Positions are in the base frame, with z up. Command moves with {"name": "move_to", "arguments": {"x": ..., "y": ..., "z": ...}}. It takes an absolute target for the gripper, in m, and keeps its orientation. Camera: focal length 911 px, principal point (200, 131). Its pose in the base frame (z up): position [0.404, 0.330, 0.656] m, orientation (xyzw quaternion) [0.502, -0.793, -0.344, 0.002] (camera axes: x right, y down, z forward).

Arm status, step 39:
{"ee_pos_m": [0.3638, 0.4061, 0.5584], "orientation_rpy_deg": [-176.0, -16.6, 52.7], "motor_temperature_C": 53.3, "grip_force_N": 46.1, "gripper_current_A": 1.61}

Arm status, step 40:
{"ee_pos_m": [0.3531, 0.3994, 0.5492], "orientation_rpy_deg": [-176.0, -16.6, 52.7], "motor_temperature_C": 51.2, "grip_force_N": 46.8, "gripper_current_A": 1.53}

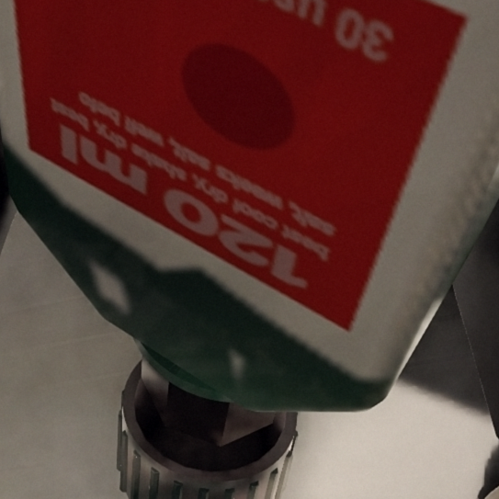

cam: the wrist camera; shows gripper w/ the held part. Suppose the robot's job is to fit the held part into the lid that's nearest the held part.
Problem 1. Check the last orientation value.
[-176.0, -16.6, 52.7]
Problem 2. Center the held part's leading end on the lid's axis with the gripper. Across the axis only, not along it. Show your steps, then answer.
Now at [0.3531, 0.3994, 0.5492]
Move by [-0.0002, -0.0002, 0.0016]
x: 0.3531 - 0.0002 = 0.3529
y: 0.3994 - 0.0002 = 0.3992
z: 0.5492 + 0.0016 = 0.5508
So: {"name": "move_to", "arguments": {"x": 0.3529, "y": 0.3992, "z": 0.5508}}
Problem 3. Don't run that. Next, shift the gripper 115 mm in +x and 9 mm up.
{"name": "move_to", "arguments": {"x": 0.4681, "y": 0.3994, "z": 0.5582}}
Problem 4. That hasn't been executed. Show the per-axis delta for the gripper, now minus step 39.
[-0.0107, -0.0067, -0.0092]
